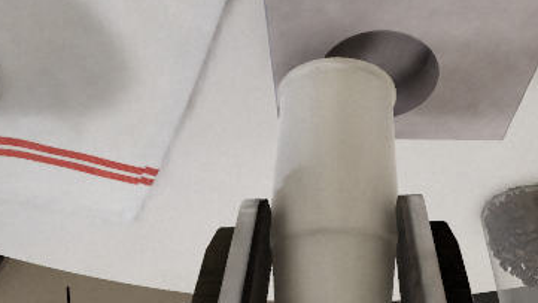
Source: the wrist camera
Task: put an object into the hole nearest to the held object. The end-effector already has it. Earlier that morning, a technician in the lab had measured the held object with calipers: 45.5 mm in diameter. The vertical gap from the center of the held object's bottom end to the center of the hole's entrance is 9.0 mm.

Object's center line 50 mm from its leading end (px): [337, 238]
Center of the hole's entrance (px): [378, 79]
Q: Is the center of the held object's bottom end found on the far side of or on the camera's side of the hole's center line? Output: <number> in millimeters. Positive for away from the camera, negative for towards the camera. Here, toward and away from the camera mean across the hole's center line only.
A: -1.1
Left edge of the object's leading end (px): [278, 98]
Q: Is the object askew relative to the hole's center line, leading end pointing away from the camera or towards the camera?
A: Towards
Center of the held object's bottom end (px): [337, 95]
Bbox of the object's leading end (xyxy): [277, 56, 395, 125]
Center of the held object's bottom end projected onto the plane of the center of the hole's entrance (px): [337, 79]
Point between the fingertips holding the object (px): [334, 207]
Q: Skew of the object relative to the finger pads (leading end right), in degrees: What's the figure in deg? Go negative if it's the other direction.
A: 0
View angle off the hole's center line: 44°
